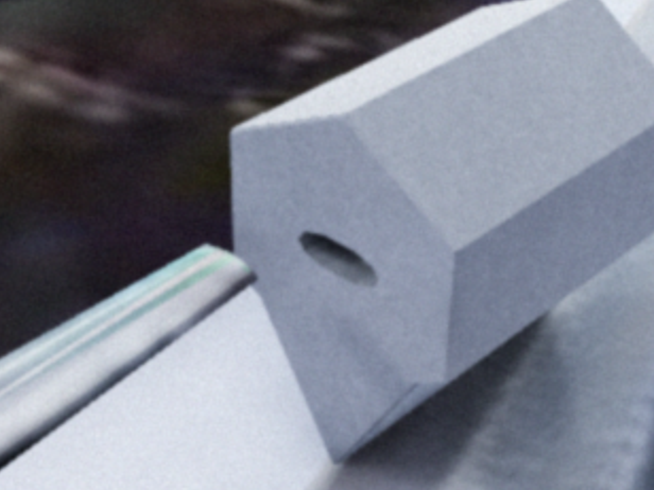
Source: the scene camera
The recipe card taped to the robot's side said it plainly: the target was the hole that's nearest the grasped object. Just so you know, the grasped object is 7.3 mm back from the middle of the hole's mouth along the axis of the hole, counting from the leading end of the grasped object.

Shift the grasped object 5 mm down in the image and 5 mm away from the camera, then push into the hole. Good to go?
Not yet. That move goes the wrong way. Swing the grasped object's tail end 3 deg up in the image, pivoting on its leading end. Shift the grasped object 5 mm down in the image and 5 mm towards the camera. Then guide it straight in.
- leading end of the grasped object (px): (234, 259)
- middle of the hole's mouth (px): (338, 259)
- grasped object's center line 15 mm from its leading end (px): (128, 327)
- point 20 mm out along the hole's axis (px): (202, 341)
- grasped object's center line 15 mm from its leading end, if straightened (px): (126, 320)
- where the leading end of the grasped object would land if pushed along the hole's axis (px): (282, 232)
